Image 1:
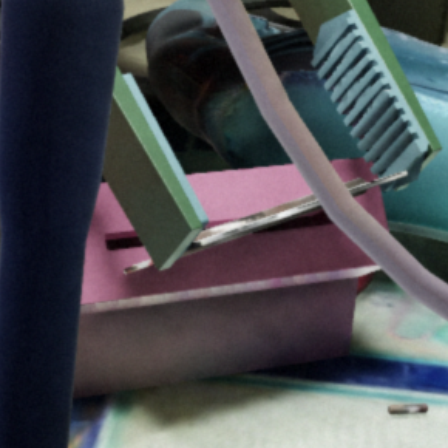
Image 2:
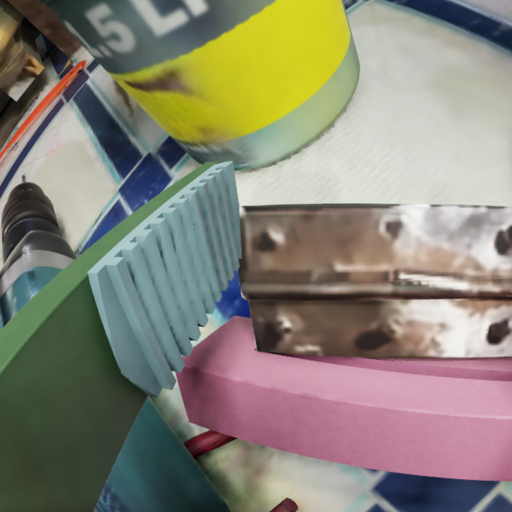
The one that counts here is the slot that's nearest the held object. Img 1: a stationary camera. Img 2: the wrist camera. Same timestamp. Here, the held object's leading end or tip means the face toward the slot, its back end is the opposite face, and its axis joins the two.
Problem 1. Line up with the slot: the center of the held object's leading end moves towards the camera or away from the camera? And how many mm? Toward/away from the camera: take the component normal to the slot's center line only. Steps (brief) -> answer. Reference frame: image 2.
Image 2: leading end at x=389, y=357, slot at x=390, y=366
Image 1: leading end at x=229, y=236, slot at x=224, y=228
Let g be the gap along the axis, d the offset away from image 2's camera, and s the offset to the right in image 2
s ≈ -0.3 mm
In image 2 it looks 2.1 mm out along the axis: 0.85 g + 0.53 d = 2.1
In image 1 it looks 2.7 mm across the axis (down is positive): 0.99 d - 0.12 s = 2.7
Solving: g = 0.8 mm, d = 2.7 mm
So: towards, 2.7 mm

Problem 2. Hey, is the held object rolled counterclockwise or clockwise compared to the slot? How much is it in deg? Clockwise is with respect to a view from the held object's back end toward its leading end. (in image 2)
counterclockwise, 10°

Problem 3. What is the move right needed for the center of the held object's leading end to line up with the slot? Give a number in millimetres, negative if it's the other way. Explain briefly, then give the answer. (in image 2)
Leading end at x=389, y=357, slot at x=390, y=366
Gap along the axis ≈ 0.9 mm
Pushed straight in, it lands at x=389, y=360
Its miss has a component of 1.1 px left
Scale that way ≈ 3.91 px/mm
Offset = 1.1 / 3.91 = 0.3 mm
So: 0.3
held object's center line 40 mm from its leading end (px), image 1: x=301, y=208
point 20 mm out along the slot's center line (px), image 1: x=259, y=213
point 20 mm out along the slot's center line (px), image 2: x=393, y=292
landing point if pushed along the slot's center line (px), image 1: x=227, y=237

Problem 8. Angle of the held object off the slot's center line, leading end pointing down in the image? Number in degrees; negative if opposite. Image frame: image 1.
-1
